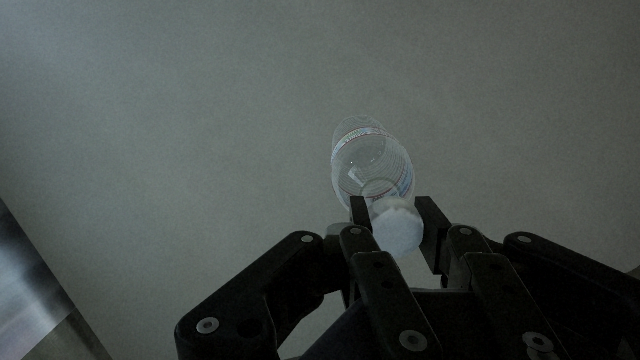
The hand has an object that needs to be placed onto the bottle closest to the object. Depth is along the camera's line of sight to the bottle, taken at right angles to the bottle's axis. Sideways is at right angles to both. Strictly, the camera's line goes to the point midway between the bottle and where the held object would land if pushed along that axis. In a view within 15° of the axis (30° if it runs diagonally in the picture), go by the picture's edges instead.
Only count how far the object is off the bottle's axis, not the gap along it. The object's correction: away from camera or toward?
Away from the camera.
